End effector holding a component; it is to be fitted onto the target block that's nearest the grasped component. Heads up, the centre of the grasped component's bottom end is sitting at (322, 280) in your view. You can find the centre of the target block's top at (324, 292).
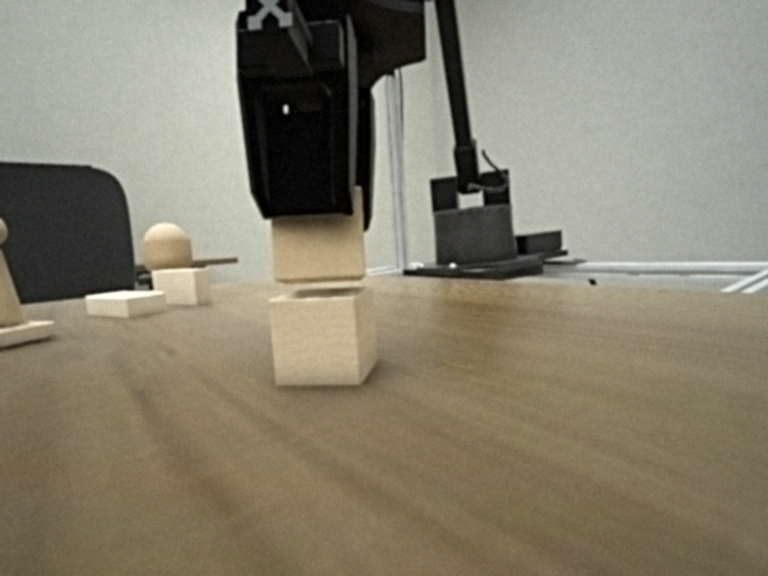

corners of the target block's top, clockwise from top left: (267, 300), (299, 289), (373, 285), (354, 296)
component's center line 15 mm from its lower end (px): (320, 236)
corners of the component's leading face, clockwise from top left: (273, 281), (365, 276), (362, 280), (285, 284)
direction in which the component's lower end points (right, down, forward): [0.05, 1.00, -0.02]
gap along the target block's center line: 4.0 mm
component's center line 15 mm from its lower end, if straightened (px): (318, 236)
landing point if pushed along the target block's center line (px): (323, 292)
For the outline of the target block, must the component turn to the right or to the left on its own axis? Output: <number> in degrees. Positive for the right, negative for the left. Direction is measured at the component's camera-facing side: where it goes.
-16
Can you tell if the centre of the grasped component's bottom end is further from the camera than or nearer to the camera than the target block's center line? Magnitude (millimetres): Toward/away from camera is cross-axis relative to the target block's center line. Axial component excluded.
Unclear from this view: probably between 8.0 mm nearer and 5.0 mm further. A closer look or another angle would help.
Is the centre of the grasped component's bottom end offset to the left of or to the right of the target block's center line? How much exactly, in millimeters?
0.3 mm left
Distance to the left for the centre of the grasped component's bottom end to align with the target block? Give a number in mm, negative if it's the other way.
-0.3
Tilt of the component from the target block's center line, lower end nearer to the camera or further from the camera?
nearer
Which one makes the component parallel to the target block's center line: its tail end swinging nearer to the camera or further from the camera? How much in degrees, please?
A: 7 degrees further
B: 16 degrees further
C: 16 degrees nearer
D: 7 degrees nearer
D
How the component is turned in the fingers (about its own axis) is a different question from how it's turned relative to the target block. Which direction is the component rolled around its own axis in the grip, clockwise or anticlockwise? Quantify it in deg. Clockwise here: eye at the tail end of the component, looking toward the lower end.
12 degrees anticlockwise
